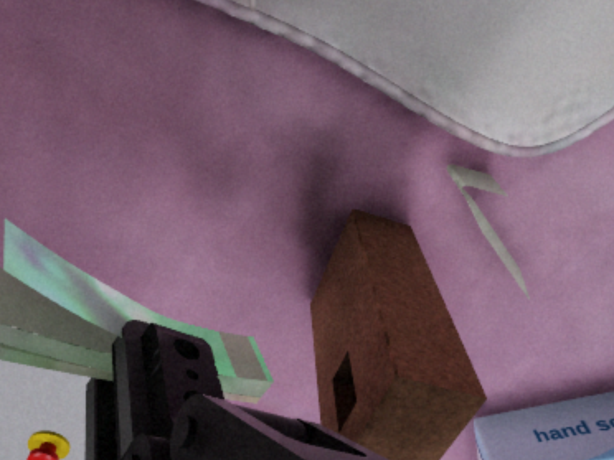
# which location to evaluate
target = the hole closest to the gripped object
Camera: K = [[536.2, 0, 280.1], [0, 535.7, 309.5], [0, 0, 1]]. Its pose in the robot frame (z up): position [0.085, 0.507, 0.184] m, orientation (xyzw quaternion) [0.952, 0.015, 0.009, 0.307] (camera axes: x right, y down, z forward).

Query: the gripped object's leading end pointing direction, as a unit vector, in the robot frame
[0.77, -0.54, -0.34]

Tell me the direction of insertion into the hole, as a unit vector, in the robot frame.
[0.96, -0.28, 0.00]

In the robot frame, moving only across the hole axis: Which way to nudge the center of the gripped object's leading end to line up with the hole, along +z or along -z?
+z

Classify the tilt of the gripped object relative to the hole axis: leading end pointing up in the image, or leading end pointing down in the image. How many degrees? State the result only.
0°

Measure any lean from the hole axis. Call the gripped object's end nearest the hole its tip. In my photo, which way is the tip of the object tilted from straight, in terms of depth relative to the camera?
Away from the camera

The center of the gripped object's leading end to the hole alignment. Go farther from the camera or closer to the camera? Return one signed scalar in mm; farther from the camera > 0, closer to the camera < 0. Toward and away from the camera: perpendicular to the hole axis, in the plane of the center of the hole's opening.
-7

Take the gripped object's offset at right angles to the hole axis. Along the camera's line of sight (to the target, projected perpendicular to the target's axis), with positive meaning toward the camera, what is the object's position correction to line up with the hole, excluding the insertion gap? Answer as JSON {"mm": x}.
{"mm": 7}

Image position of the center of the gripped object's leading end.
(254, 369)

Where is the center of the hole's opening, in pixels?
(343, 390)

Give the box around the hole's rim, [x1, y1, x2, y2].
[332, 349, 356, 433]

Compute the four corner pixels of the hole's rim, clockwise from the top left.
(348, 349), (356, 402), (338, 433), (332, 380)

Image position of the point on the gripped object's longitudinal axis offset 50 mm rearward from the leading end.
(94, 331)

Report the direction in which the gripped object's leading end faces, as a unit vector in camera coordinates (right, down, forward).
[0.75, 0.25, 0.61]

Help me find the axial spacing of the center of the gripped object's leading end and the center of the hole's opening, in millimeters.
26 mm

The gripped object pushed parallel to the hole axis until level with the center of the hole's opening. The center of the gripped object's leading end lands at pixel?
(335, 388)
